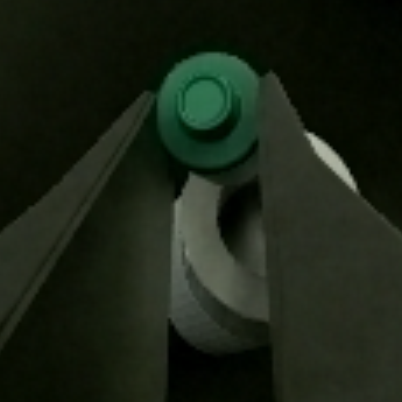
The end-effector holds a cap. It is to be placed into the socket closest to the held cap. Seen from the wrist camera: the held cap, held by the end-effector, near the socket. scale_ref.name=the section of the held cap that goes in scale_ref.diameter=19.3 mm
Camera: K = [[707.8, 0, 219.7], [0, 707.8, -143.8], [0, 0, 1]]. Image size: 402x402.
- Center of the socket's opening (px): [272, 213]
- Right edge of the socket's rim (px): [327, 226]
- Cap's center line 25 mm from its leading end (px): [206, 105]
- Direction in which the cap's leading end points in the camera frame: [0.16, 0.55, 0.82]
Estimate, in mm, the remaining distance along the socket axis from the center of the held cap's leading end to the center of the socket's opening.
Hard to tell when looking along the axis: probably 0 to 16 mm. A look from the side would settle it.
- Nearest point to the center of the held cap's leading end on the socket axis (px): [276, 198]
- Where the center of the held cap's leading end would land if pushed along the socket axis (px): [227, 156]
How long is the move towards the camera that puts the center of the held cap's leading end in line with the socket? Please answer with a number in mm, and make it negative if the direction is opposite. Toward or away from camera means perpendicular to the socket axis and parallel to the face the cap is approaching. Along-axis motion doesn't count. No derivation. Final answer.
8.5
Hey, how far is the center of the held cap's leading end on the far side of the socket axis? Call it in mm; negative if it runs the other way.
8.5
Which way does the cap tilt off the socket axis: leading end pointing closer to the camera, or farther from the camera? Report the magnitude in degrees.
Farther, 9°
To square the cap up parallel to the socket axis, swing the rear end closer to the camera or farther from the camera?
Farther
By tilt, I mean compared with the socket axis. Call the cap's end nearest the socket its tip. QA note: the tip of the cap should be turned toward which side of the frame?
Left
